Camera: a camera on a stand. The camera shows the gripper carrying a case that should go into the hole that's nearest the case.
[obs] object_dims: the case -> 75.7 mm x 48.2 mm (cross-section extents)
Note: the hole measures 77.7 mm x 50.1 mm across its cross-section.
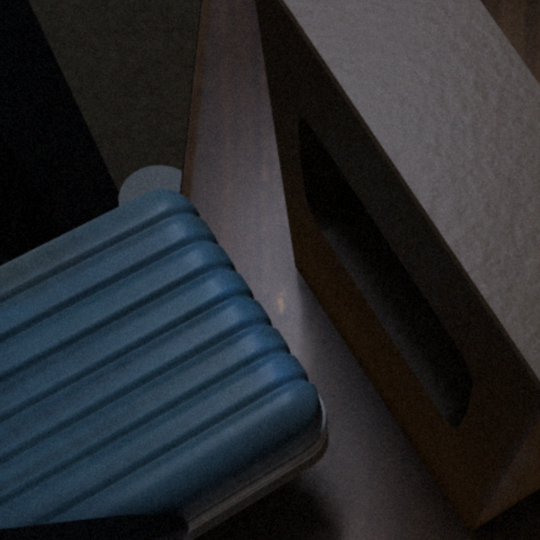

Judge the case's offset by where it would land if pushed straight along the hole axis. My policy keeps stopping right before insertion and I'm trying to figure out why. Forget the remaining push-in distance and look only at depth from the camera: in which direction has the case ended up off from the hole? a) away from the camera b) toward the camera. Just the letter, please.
a
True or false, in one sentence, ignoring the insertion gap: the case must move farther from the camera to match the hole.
False, it must not move farther from the camera.
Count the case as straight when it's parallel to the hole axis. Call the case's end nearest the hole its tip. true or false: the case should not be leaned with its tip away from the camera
false
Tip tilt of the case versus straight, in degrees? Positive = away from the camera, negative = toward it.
-2°
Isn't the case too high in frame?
Yes
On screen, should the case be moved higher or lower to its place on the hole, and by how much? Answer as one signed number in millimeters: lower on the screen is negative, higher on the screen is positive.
-5.3 mm
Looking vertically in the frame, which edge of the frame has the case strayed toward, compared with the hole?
The top edge
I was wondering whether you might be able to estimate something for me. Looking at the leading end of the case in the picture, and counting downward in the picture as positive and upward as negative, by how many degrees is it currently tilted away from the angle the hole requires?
-2°
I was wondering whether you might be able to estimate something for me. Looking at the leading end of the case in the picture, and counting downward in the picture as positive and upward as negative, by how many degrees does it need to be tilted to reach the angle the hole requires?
+2°
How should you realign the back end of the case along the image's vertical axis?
Tilt it up
